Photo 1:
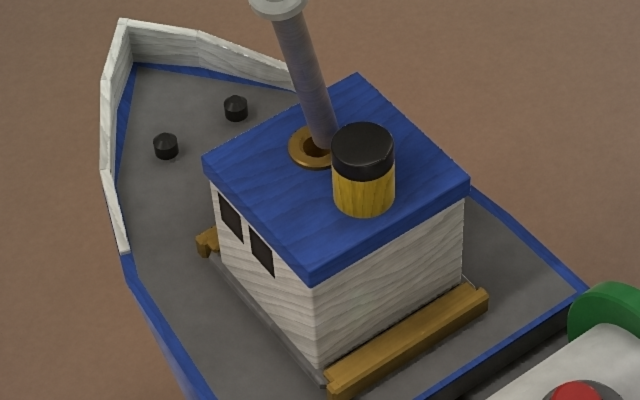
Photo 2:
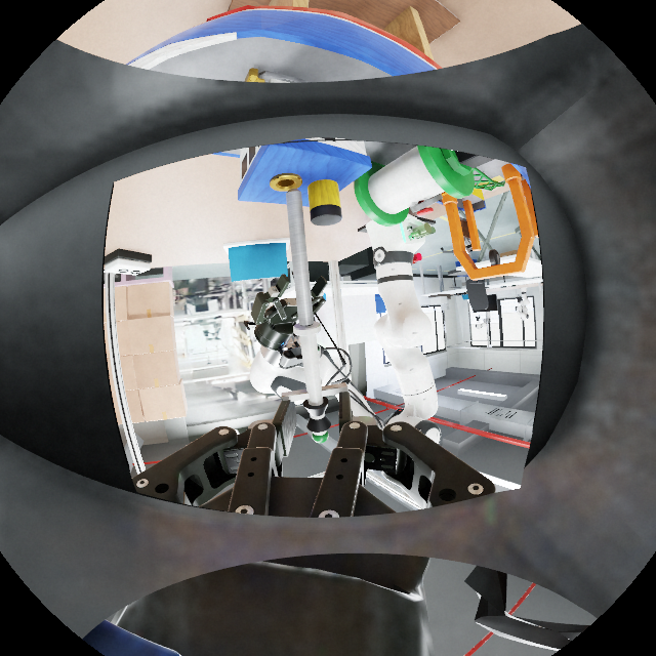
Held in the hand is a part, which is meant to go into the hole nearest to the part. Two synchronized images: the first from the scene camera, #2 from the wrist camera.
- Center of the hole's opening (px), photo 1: (317, 143)
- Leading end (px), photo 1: (327, 139)
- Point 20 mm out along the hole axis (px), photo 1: (314, 94)
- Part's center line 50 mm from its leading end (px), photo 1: (296, 44)
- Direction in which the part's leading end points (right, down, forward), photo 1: [0.16, 0.44, 0.88]
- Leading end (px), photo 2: (293, 189)
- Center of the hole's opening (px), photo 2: (286, 184)
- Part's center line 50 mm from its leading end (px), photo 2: (302, 284)
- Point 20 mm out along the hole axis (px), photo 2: (288, 219)
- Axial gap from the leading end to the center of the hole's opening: 3 mm
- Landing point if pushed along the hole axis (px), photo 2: (292, 183)
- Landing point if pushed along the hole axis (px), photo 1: (328, 148)
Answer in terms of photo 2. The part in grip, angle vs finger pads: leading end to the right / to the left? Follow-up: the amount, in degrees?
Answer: Left, 0.7°
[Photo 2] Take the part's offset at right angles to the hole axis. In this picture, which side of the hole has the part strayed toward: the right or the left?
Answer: It has strayed toward the right.
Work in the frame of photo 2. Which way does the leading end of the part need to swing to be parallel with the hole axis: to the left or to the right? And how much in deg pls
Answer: Right, 0.8°
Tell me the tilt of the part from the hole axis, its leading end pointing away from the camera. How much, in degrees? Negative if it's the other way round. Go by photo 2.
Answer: -15.7
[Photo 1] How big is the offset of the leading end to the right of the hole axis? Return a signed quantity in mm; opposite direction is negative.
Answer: 3
